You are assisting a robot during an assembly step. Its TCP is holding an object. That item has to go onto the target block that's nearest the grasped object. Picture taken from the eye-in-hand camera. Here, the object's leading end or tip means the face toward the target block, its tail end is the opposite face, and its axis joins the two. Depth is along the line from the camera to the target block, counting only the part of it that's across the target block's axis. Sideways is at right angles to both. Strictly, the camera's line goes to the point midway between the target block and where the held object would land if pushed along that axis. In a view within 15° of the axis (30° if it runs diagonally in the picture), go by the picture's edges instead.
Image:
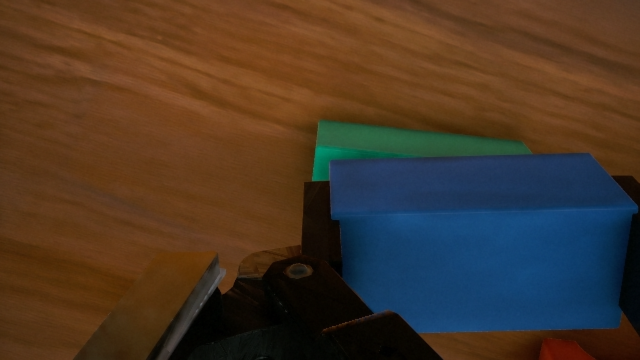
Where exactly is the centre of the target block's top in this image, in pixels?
(424, 211)
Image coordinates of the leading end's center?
(456, 211)
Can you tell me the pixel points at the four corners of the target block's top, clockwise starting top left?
(315, 145), (550, 170), (528, 273), (304, 249)
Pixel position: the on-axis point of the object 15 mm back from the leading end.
(468, 241)
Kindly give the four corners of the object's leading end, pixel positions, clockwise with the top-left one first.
(328, 158), (590, 151), (576, 260), (331, 267)
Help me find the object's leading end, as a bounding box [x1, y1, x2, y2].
[328, 151, 590, 267]
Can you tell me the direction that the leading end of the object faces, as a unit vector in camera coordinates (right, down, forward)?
[-0.01, -0.40, 0.92]
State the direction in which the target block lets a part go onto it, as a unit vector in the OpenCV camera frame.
[0.02, -0.31, 0.95]
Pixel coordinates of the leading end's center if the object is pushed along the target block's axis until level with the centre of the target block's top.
(447, 188)
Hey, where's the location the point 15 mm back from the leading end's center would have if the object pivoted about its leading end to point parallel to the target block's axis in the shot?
(466, 235)
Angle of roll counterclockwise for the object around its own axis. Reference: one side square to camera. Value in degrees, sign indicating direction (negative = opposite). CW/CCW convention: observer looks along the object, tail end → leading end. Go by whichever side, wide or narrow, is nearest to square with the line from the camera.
-22
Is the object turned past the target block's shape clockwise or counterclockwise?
counterclockwise
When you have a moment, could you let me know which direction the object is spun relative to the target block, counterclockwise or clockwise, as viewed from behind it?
Counterclockwise
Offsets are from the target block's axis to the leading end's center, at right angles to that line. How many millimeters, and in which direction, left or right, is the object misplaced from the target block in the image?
7.4 mm, right
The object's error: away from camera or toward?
Toward the camera.
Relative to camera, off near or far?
Near
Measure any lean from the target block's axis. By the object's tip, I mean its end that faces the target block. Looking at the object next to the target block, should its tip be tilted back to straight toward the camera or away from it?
Its tip should be tilted back away from the camera.
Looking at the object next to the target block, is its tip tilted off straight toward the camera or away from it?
Its tip is tilted off toward the camera.
